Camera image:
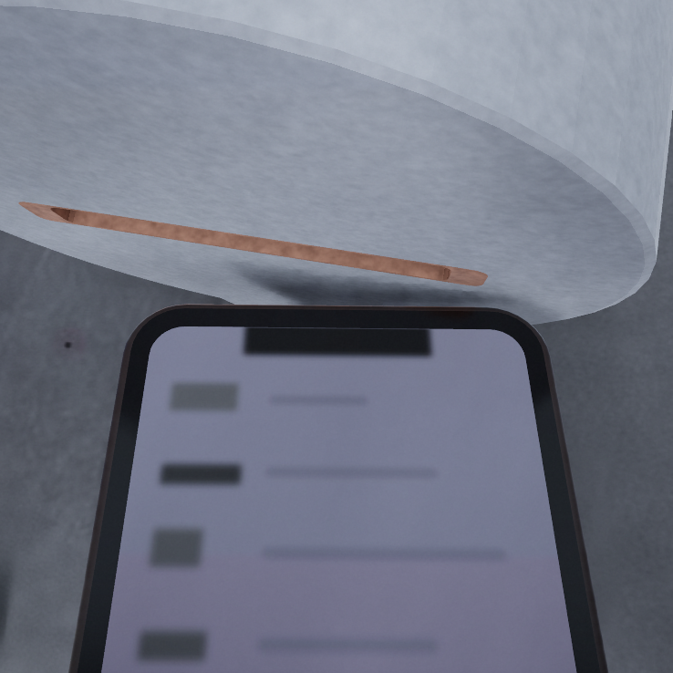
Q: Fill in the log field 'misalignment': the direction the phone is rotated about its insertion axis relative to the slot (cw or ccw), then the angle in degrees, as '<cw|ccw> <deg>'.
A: cw 4.3
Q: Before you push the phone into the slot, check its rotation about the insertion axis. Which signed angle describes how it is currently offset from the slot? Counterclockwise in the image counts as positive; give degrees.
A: -4.3°
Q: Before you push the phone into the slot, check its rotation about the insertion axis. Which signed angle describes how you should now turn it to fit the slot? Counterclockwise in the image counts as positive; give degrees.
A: +4.3°
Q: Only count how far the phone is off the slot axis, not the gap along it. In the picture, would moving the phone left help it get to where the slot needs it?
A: Yes
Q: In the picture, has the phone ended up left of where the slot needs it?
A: No
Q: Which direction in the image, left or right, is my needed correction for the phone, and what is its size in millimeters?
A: Left, 20.3 mm
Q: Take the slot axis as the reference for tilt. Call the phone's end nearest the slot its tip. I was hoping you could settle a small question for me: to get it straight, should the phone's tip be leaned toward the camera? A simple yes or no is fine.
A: Yes
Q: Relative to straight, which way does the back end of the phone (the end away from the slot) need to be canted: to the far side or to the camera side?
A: Far side
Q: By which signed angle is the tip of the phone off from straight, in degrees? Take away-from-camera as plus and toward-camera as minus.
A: +21.0°
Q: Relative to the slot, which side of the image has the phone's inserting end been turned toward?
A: Left
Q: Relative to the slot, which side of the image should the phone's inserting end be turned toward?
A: Right
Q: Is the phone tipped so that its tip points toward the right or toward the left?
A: Its tip points toward the left.
